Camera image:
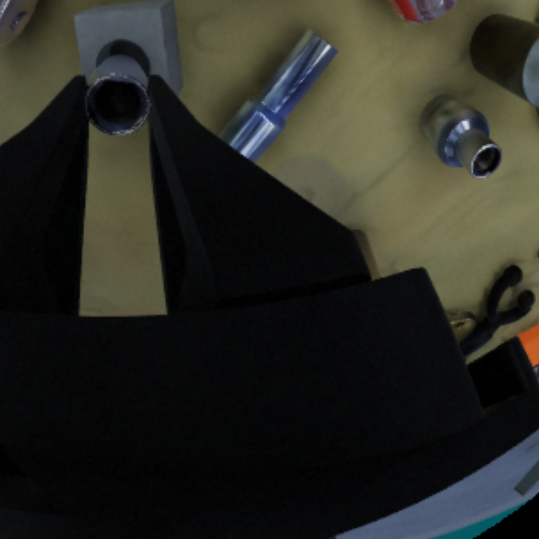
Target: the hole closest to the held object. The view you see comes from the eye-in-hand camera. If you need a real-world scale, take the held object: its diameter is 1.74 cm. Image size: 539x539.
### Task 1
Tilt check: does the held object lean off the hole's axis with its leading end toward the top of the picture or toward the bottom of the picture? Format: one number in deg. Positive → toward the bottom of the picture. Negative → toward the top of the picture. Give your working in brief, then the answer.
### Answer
Leading end at (120, 76)
20 mm back along its center line: (117, 99)
If it were straight, that would be at (98, 97)
The difference has a component of 1.2 px toward the bottom of the picture
At about 3.48 px/mm, that's 1.2 / 3.48 = 0.3 mm
Its tail end leans asin(0.3 / 20) = 1° that way, so its leading end points toward the top of the picture
Final answer: -1
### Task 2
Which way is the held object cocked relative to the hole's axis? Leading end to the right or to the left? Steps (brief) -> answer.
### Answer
Leading end at (120, 76)
20 mm back along its center line: (117, 99)
If it were straight, that would be at (98, 97)
The difference has a component of 18.1 px to the right
At about 3.55 px/mm, that's 18.1 / 3.55 = 5.1 mm
Its tail end leans asin(5.1 / 20) = 15° that way, so its leading end points to the left
Final answer: Left
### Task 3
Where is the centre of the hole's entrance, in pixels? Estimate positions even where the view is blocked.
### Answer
(122, 67)
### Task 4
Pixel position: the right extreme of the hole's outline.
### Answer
(150, 69)
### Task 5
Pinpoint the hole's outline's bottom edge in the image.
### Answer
(123, 94)
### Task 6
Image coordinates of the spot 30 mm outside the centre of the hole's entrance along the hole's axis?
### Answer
(89, 98)
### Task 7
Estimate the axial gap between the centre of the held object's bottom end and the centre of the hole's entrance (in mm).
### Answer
2.9 mm
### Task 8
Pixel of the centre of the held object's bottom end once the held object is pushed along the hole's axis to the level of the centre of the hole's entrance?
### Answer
(122, 73)
